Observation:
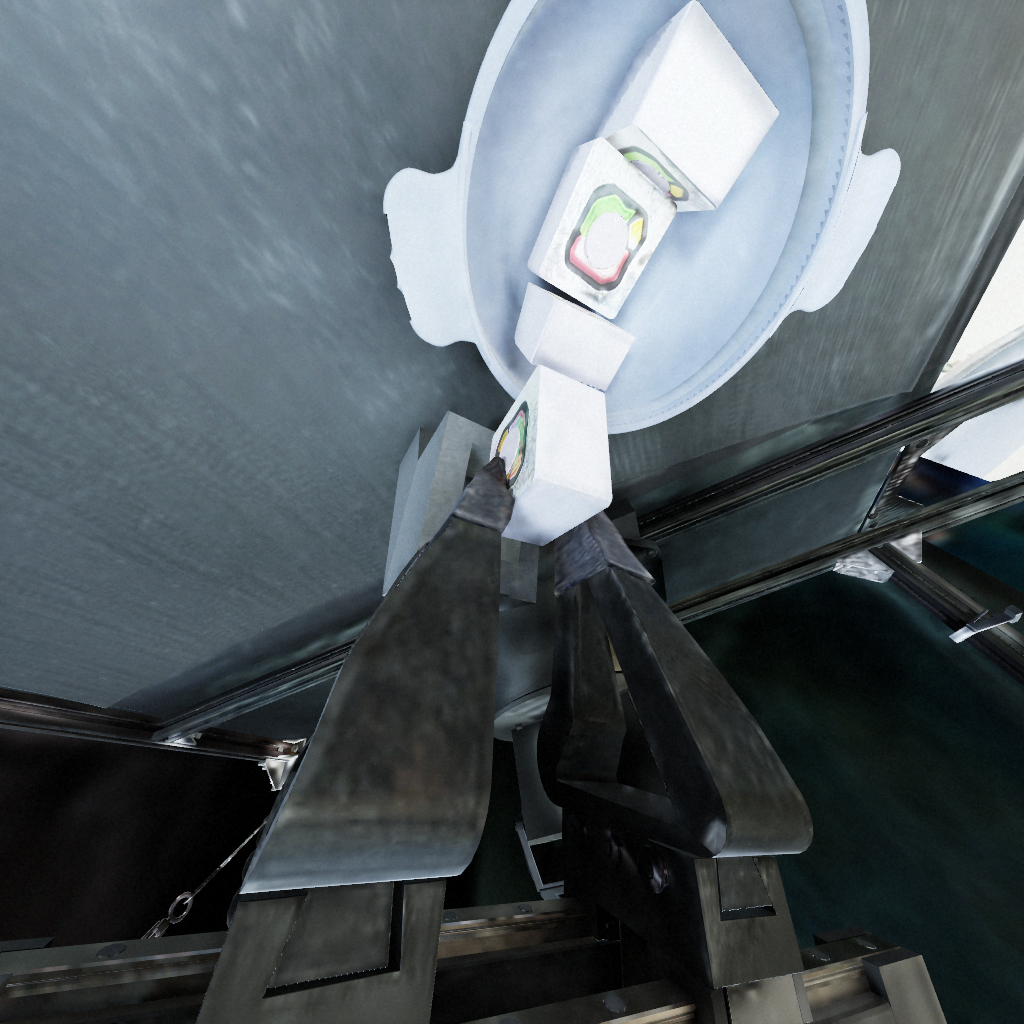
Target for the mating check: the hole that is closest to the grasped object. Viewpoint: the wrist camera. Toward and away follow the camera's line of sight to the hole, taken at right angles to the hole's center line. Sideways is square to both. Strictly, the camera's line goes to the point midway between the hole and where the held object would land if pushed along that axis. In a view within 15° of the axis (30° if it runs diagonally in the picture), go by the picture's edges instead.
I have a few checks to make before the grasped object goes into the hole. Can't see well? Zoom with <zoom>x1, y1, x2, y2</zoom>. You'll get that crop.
<zoom>390, 380, 630, 620</zoom>
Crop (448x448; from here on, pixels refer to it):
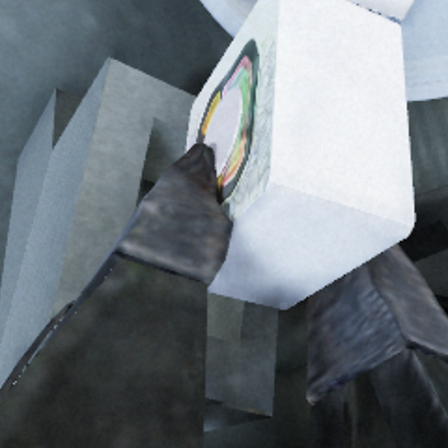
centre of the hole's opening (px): (195, 226)
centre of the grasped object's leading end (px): (234, 205)
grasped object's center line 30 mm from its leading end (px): (318, 117)
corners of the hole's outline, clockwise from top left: (152, 116), (256, 161), (241, 344), (116, 310)
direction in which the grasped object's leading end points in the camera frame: [-0.41, 0.38, 0.83]
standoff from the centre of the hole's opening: 6 mm
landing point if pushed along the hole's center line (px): (218, 217)
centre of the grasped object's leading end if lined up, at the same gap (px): (210, 214)

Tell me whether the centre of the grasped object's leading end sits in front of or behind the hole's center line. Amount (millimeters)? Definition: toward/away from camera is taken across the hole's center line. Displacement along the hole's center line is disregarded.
behind, 6 mm

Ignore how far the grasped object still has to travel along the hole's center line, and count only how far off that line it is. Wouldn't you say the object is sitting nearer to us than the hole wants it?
No

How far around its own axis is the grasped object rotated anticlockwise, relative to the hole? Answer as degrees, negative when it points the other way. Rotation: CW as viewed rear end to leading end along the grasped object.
1

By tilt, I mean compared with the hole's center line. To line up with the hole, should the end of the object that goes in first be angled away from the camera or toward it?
toward

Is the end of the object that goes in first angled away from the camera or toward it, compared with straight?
away

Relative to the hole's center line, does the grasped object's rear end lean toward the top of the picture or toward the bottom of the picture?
up

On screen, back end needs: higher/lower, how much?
Lower, 5°

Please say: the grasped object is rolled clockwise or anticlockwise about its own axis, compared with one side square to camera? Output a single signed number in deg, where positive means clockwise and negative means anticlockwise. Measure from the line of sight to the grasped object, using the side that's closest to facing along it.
-33

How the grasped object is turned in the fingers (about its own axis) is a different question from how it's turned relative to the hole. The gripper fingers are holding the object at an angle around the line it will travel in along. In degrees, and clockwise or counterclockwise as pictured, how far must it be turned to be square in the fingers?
4 degrees, clockwise
